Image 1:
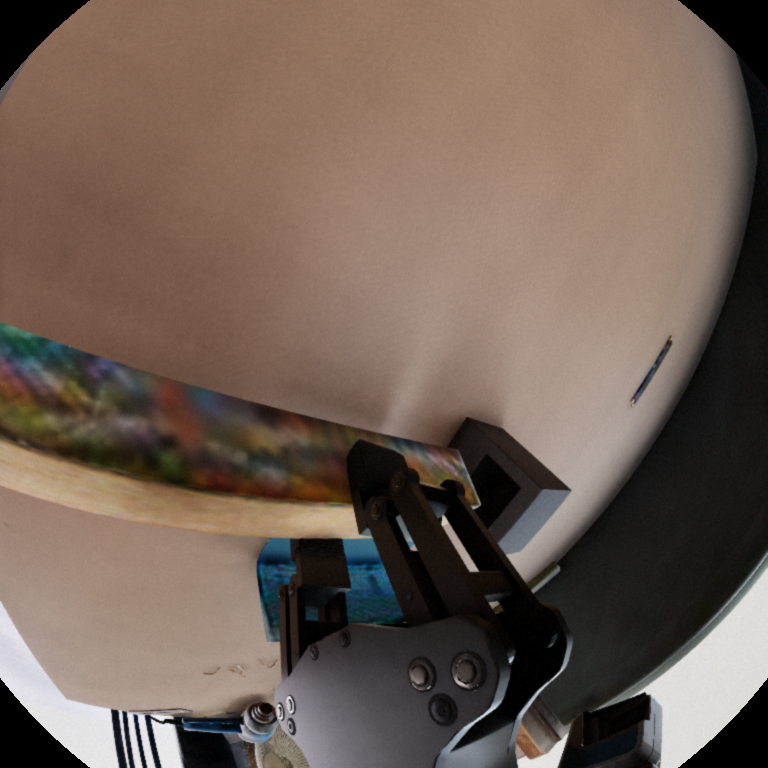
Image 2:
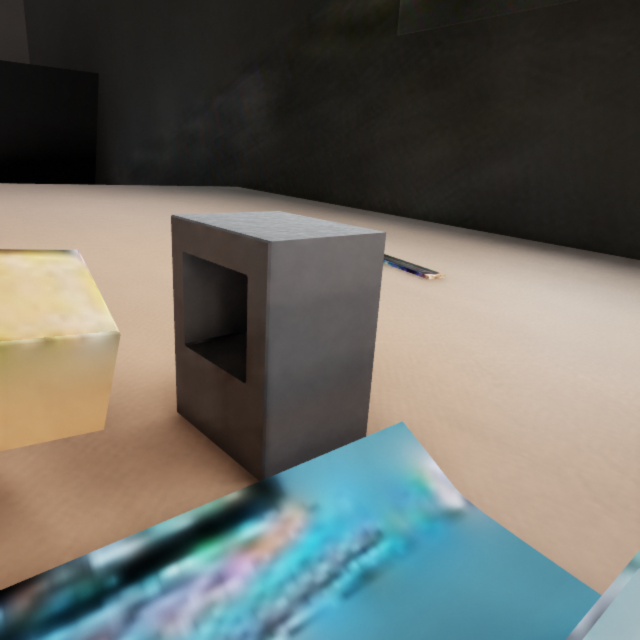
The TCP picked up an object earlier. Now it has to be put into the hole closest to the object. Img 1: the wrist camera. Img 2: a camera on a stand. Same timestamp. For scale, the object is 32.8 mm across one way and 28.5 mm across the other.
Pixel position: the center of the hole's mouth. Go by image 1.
(484,494)
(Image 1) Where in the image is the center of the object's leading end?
(442,493)
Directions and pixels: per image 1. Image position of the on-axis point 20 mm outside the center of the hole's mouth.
(461,492)
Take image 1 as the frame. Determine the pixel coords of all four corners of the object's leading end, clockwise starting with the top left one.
(409,482), (457,448), (481,505), (426,534)
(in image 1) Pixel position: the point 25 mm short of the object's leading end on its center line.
(404,491)
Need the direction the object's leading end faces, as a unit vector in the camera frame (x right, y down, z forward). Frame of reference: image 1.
[0.74, 0.26, 0.62]
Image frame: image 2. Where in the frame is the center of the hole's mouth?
(212,314)
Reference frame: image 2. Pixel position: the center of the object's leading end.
(92,337)
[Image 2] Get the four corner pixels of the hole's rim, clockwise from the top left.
(182,251), (247,275), (246,384), (184,345)
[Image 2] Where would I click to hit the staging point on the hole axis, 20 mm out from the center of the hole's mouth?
(142,326)
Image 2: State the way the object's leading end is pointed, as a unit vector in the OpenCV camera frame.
[0.76, -0.08, 0.64]
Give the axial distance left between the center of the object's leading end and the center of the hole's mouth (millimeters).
32.4
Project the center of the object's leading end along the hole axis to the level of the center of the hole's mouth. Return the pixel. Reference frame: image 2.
(214,315)
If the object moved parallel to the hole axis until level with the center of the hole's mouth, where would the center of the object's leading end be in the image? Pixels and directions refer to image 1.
(483,495)
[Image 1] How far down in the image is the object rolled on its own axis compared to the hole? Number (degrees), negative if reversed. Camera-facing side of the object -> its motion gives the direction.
20.5
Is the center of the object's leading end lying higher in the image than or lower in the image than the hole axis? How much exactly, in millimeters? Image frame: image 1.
0.9 mm lower
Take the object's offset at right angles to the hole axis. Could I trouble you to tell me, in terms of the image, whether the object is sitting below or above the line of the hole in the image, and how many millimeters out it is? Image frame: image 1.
Below, 0.9 mm
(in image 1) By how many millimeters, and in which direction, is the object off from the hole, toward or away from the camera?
0.8 mm away from the camera
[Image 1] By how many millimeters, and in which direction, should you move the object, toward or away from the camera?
0.8 mm toward the camera
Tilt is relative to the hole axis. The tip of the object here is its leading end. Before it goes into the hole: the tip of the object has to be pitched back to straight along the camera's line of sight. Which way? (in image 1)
Toward the lens
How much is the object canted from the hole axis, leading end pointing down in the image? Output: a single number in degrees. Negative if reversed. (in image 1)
-1.2
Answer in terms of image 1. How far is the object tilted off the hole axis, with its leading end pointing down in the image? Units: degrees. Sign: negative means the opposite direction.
-1.2
